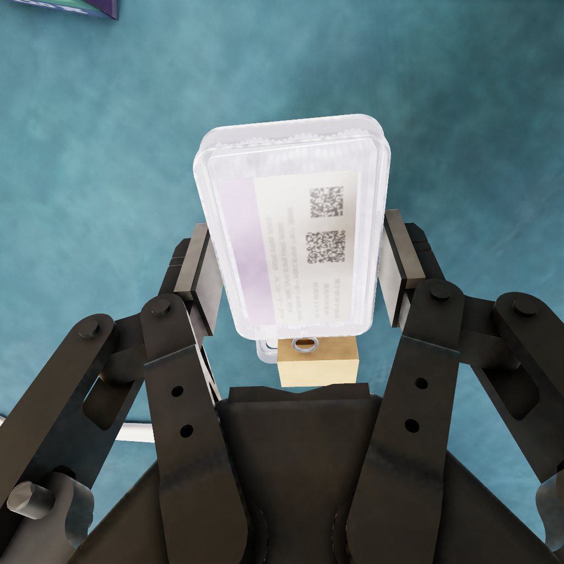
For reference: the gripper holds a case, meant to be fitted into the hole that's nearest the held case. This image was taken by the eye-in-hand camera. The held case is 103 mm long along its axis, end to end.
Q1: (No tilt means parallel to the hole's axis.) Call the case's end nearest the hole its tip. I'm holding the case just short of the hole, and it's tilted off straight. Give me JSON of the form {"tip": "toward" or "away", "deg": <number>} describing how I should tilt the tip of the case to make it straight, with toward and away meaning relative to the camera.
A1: {"tip": "away", "deg": 6.8}

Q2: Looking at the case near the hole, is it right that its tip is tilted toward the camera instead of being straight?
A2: Yes

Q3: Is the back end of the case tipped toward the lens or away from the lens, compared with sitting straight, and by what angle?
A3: Away from the lens, 6.8°

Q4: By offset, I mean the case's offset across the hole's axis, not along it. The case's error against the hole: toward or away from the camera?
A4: Toward

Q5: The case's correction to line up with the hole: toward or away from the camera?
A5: Away
